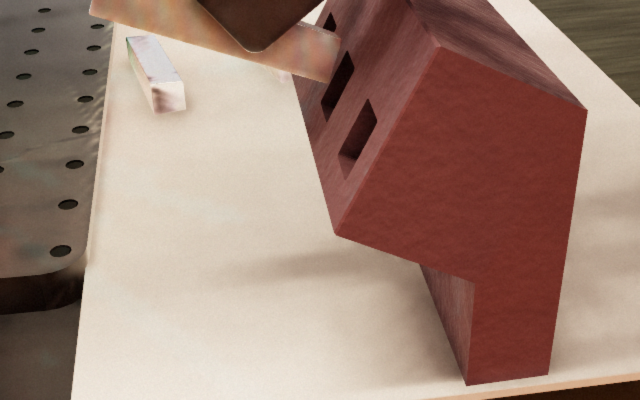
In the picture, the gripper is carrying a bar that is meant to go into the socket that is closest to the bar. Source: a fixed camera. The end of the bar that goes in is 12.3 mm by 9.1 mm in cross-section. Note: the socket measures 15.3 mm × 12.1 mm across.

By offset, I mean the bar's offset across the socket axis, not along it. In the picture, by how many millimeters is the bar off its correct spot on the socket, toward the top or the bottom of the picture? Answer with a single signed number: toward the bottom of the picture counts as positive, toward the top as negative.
-5.7 mm

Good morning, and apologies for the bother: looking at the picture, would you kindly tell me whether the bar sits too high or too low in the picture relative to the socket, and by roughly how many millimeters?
Too high, by 5.7 mm

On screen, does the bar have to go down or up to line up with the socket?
Down

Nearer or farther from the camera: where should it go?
nearer

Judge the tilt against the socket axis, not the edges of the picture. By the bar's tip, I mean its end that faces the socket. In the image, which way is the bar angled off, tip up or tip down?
Tip up

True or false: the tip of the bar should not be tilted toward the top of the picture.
True
